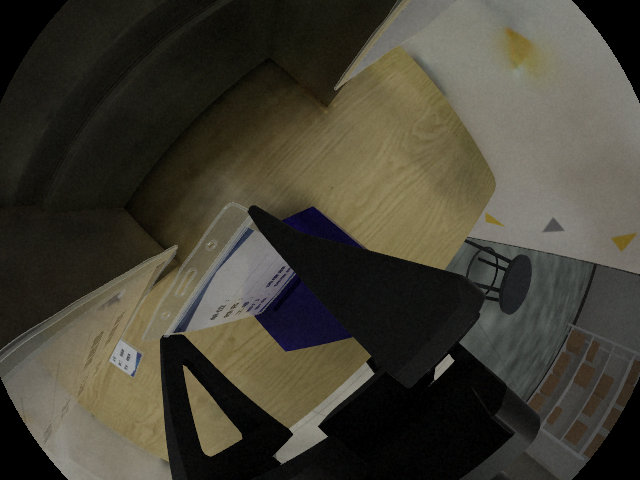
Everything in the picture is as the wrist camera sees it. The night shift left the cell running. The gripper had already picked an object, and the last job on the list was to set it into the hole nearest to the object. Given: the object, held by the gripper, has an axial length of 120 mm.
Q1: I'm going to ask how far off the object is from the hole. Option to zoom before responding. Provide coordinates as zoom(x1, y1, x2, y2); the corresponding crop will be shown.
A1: zoom(130, 130, 420, 420)
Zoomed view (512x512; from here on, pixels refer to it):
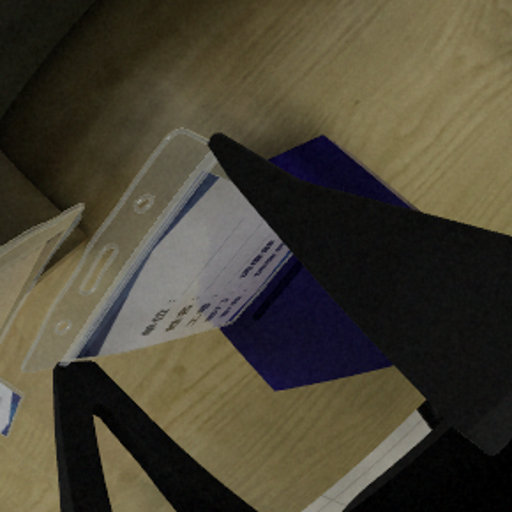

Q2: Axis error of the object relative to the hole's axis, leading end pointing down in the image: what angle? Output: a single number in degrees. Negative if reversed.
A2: 0.9

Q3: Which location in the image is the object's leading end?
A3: [281, 267]

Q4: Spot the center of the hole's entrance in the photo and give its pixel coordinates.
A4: [296, 268]

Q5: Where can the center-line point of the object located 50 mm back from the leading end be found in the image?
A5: [229, 268]

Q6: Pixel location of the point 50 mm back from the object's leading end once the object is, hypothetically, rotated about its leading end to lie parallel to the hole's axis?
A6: [215, 271]

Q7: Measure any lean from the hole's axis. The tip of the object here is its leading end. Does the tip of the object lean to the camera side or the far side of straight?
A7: It leans to the far side, by 7.0°.

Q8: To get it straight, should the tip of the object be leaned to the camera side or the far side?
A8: Lean it 7.0° to the camera side.

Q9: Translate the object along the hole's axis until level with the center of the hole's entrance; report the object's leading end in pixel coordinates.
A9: [304, 265]

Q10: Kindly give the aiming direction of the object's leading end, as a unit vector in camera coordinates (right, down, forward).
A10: [0.24, 0.15, 0.96]

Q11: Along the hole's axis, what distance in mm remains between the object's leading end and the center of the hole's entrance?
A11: 25.5 mm

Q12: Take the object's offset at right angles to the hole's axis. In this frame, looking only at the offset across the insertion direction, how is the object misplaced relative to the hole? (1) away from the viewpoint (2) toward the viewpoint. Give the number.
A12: 2
